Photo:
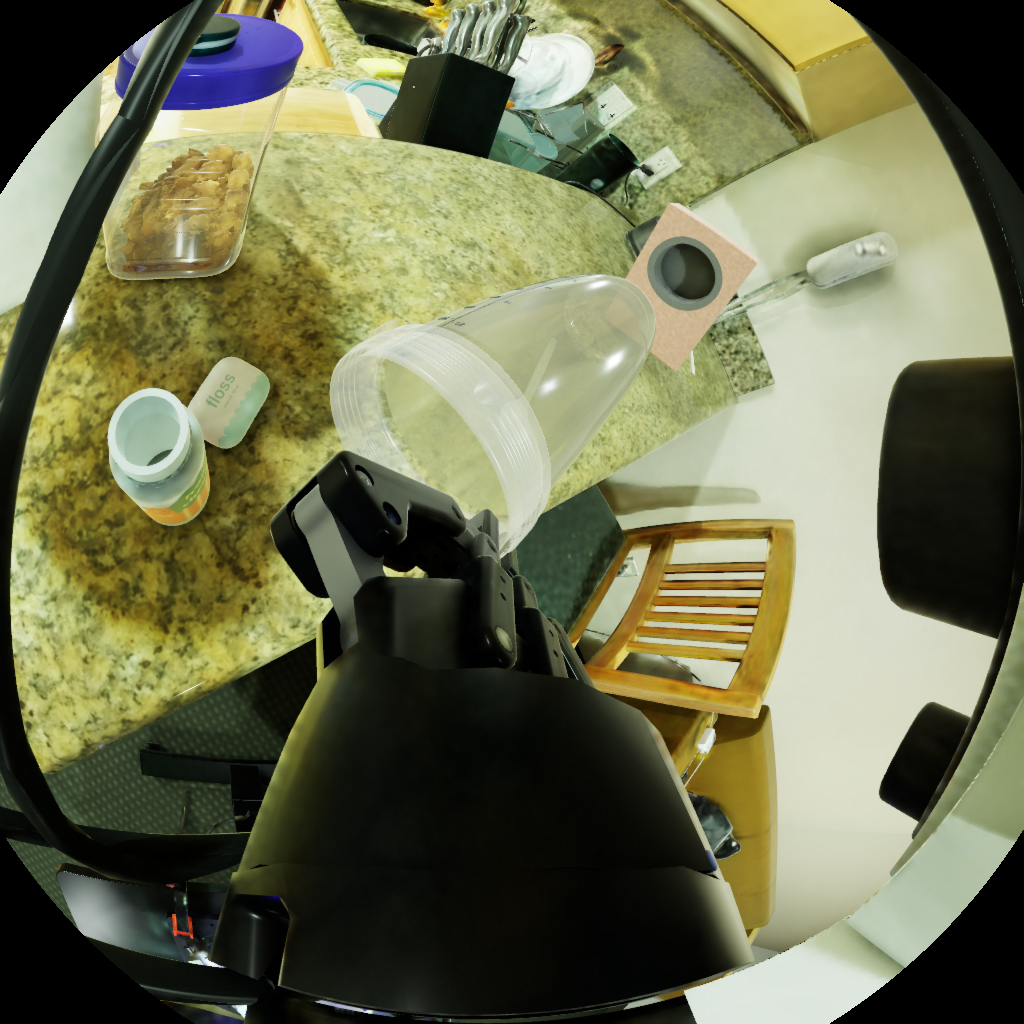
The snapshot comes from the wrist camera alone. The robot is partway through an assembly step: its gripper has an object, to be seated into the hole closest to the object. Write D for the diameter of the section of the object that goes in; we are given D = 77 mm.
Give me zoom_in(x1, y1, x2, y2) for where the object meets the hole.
zoom_in(300, 120, 730, 550)
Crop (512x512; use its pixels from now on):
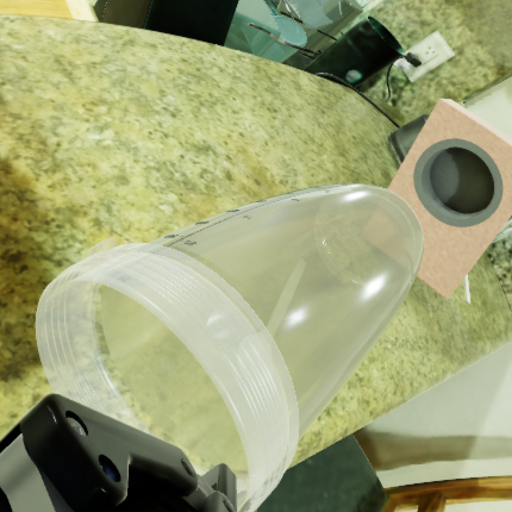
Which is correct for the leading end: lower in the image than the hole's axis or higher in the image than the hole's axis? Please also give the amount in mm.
5.7 mm higher
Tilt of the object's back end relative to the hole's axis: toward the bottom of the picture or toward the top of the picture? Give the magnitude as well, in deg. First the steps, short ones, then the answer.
Leading end at [372, 237]
50 mm back along its center line: [332, 263]
If it were straight, that would be at [335, 260]
The difference has a component of 3.3 px toward the bottom of the picture
At about 1.79 px/mm, that's 3.3 / 1.79 = 1.8 mm
Its back end leans asin(1.8 / 50) = 2° that way, so its leading end points toward the top of the picture
Answer: 2 degrees down
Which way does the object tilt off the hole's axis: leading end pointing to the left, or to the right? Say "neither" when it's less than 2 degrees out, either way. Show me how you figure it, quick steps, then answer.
Leading end at [372, 237]
50 mm back along its center line: [332, 263]
If it were straight, that would be at [335, 260]
The difference has a component of 2.4 px to the left
At about 1.84 px/mm, that's 2.4 / 1.84 = 1.3 mm
Its back end leans asin(1.3 / 50) = 1° that way, so its leading end points to the right
Answer: neither
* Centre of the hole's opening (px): [457, 183]
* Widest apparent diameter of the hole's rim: 76 px
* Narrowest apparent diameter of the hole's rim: 67 px
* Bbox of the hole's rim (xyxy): [421, 147, 494, 219]
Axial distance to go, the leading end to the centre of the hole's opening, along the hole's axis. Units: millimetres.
Can't tell exactly from this far: about 259 to 316 mm. A closer look would help.
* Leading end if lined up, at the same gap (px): [358, 242]
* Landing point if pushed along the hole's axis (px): [466, 180]
